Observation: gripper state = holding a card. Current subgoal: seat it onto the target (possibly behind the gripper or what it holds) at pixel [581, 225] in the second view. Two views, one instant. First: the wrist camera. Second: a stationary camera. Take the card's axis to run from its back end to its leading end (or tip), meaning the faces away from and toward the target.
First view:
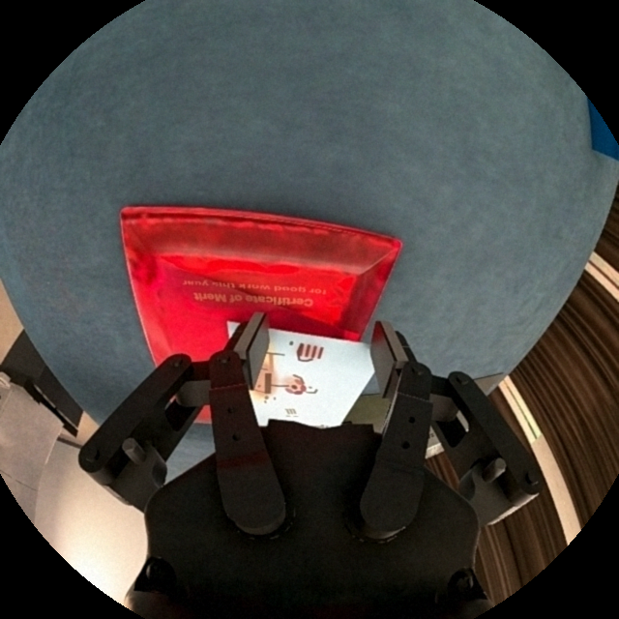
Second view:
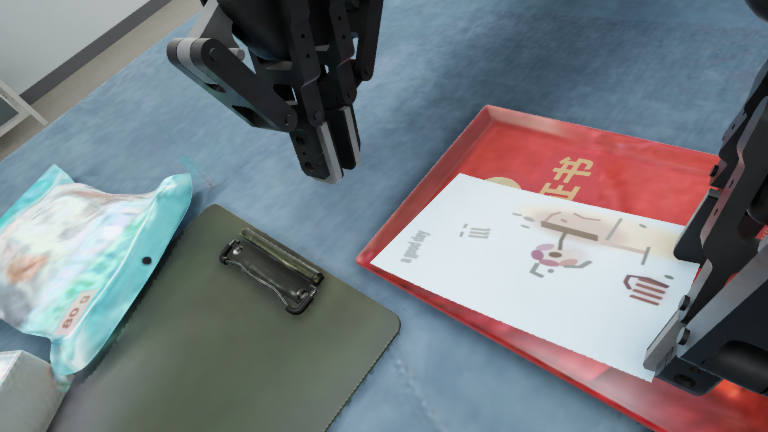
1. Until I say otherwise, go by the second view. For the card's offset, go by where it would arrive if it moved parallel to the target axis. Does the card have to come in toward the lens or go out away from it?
out
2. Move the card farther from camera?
Yes
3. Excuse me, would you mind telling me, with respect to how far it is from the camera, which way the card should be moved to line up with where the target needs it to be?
Farther from the camera
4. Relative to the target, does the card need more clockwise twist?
Yes.
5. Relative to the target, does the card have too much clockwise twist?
No.
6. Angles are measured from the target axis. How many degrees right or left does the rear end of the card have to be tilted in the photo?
1.7° left.
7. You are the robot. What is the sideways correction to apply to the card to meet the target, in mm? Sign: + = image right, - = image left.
+10.4 mm
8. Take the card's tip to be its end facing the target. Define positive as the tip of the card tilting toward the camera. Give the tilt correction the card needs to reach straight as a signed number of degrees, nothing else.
-12.3
